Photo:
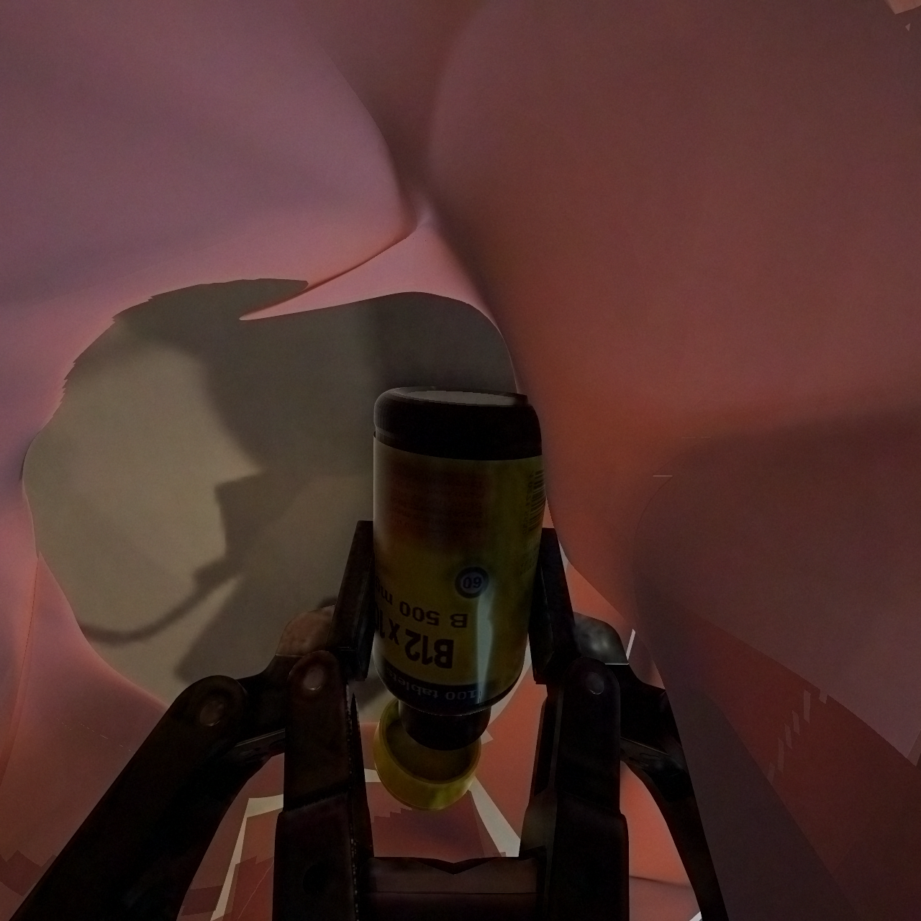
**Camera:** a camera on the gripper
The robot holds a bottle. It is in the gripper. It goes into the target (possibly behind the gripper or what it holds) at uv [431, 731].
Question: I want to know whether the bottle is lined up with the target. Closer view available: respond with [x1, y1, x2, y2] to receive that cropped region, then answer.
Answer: [100, 361, 660, 921]
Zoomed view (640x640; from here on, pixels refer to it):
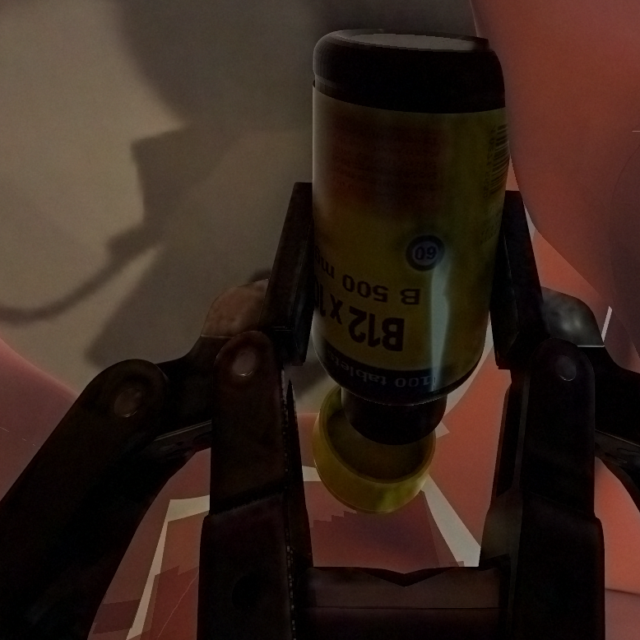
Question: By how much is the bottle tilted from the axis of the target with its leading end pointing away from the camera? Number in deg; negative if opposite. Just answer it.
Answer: 6
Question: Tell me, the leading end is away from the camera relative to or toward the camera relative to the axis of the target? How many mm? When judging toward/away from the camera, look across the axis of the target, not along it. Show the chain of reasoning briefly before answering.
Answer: Leading end at (394, 393), target at (378, 423)
Gap along the axis ≈ 22.9 mm
Pushed straight in, it lands at (374, 452)
Its miss has a component of 28.5 px toward the camera
Scale that way ≈ 2.85 px/mm
Offset = 28.5 / 2.85 = 10.0 mm
So: 10.0 mm toward
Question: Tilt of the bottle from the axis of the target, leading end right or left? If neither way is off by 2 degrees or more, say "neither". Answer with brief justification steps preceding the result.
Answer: Leading end at (394, 393)
50 mm back along its center line: (404, 245)
If it were straight, that would be at (444, 246)
The difference has a component of 37.3 px left
At about 3.73 px/mm, that's 37.3 / 3.73 = 10.0 mm
Its tail end leans asin(10.0 / 50) = 12° that way, so its leading end points right
So: Right
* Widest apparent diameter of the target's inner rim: 110 px
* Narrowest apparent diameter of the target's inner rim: 92 px
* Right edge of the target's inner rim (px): (429, 446)
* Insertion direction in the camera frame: [-0.28, 0.94, 0.21]
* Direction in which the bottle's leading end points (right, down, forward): [-0.07, 0.96, 0.27]
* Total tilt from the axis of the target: 13 degrees
